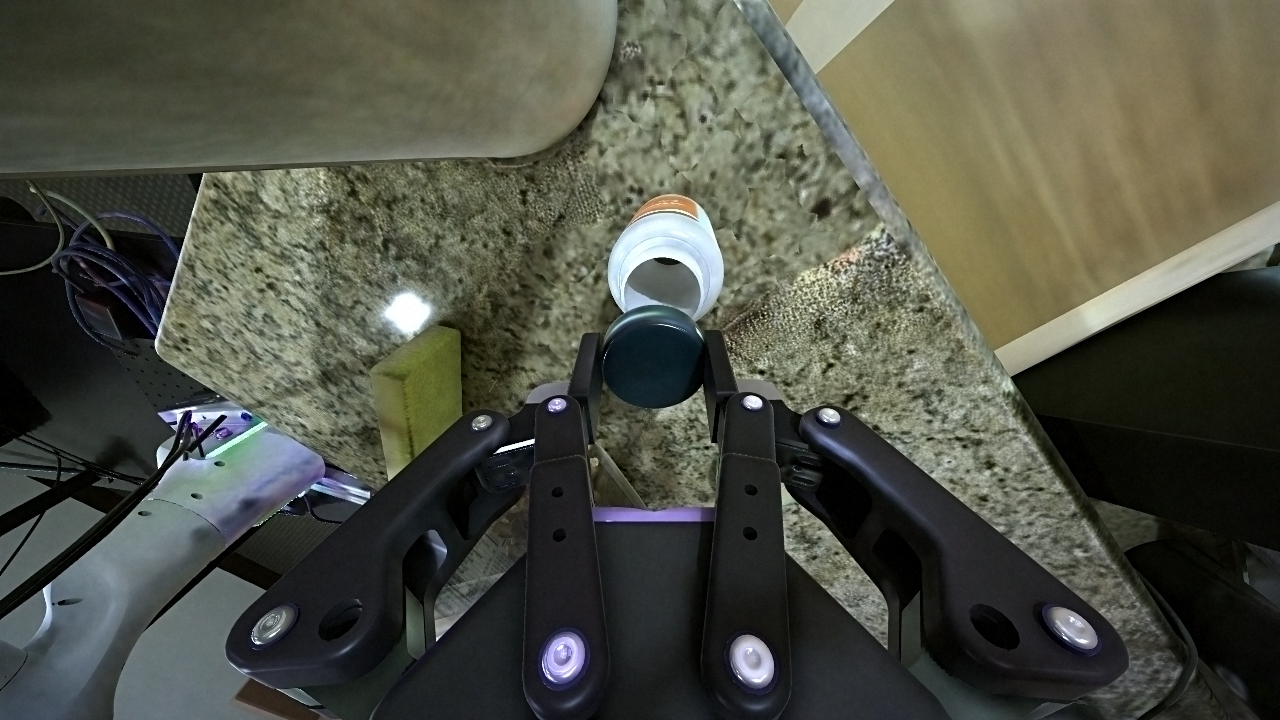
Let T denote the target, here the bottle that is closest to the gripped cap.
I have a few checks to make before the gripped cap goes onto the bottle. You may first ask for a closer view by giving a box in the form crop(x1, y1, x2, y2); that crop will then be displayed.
crop(520, 220, 790, 490)
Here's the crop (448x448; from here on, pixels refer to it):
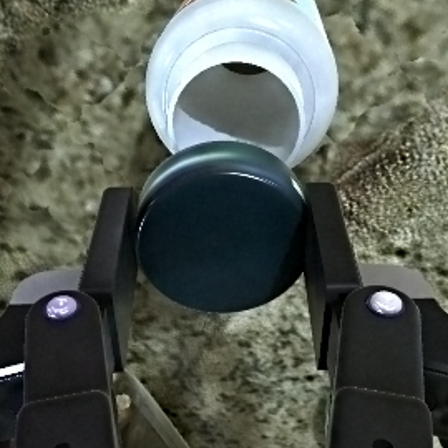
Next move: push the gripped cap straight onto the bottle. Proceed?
No. Tilt the gripped cap's tail end 7° left and 4° towards the camera, pivoting on its leading end. Move the gripped cap 21.0 mm towards the camera. Then slide it straight on.
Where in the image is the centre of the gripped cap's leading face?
[221, 215]
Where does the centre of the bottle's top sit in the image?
[235, 125]
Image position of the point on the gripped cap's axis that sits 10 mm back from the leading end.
[223, 239]
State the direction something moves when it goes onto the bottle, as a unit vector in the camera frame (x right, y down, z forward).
[0.10, -0.49, 0.86]
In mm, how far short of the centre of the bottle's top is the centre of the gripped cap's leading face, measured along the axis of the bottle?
5.1 mm
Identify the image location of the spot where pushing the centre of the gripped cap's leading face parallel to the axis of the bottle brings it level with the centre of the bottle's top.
[223, 206]
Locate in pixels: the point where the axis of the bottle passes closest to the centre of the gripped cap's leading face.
[234, 133]
